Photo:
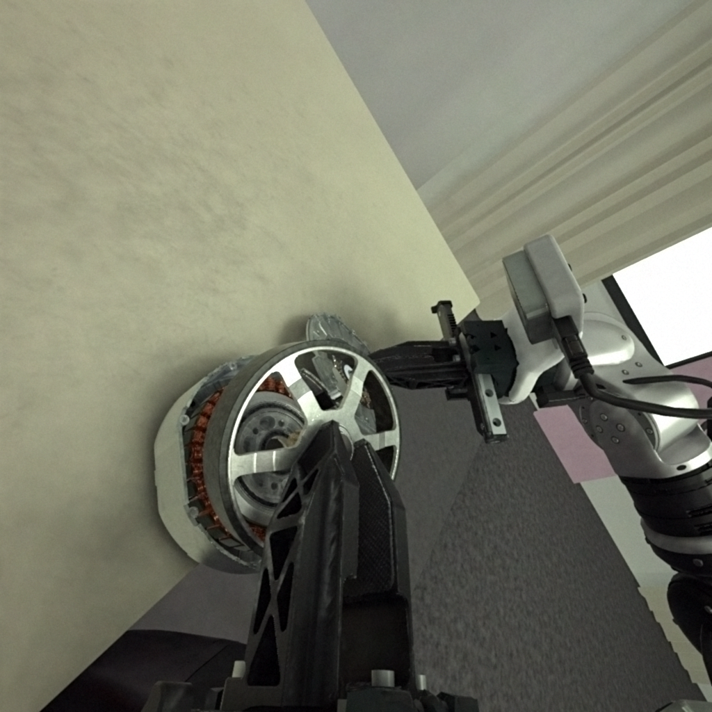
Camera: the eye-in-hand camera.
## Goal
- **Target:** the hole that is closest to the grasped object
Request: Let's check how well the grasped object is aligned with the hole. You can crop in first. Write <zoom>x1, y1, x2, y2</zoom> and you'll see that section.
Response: <zoom>230, 400, 330, 500</zoom>
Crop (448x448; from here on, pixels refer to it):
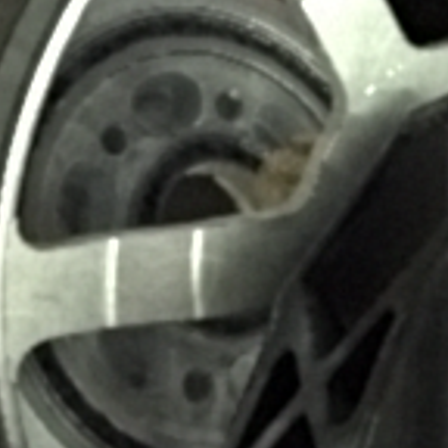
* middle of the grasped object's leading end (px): (281, 181)
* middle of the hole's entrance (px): (225, 235)
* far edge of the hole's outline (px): (279, 211)
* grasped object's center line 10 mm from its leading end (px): (337, 195)
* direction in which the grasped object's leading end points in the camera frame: [-0.65, 0.04, 0.76]
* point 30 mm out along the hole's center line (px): (414, 156)
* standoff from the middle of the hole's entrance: 11 mm
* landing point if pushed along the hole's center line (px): (217, 209)
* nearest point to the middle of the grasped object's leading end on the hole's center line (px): (289, 208)
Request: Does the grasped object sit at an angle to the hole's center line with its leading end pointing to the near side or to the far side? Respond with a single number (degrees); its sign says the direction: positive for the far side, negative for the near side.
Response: +12
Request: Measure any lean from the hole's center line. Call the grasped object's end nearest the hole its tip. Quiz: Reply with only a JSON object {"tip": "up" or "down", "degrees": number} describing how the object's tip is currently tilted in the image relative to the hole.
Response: {"tip": "up", "degrees": 19}
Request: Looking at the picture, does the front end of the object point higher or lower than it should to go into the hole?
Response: higher
